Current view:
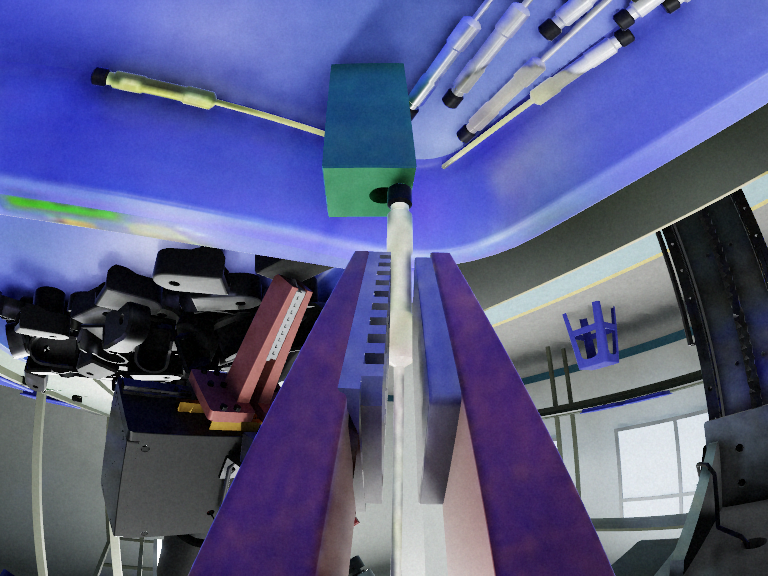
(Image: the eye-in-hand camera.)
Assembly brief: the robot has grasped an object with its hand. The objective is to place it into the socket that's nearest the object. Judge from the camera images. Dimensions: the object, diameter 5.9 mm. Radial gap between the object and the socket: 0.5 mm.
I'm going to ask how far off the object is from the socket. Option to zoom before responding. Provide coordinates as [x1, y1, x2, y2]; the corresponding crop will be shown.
[330, 120, 530, 320]
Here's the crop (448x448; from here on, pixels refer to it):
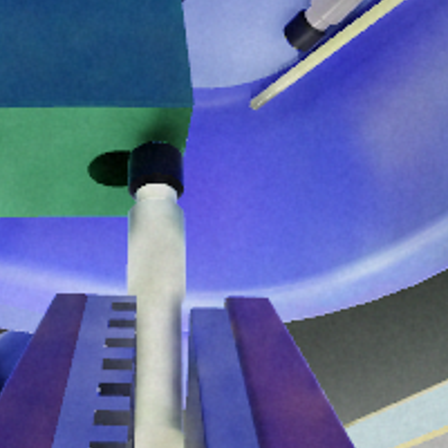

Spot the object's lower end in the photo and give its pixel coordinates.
x=156, y=153

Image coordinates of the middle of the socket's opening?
x=119, y=169

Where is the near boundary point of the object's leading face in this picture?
x=155, y=136

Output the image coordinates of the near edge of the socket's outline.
x=117, y=150

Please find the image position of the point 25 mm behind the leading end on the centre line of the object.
x=156, y=363

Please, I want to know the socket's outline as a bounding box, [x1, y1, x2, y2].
[88, 150, 150, 187]

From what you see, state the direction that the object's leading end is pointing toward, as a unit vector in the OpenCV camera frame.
[0.02, -0.91, 0.40]

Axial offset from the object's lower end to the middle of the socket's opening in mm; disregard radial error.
1.2 mm

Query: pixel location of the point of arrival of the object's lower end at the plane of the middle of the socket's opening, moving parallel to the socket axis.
x=155, y=145

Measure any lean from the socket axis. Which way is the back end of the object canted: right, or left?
It's canted left.

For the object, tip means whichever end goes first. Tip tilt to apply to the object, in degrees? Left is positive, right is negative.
+3°

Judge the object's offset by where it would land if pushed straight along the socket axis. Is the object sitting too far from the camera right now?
No

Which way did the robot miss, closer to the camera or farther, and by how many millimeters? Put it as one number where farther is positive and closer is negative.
-4.0 mm
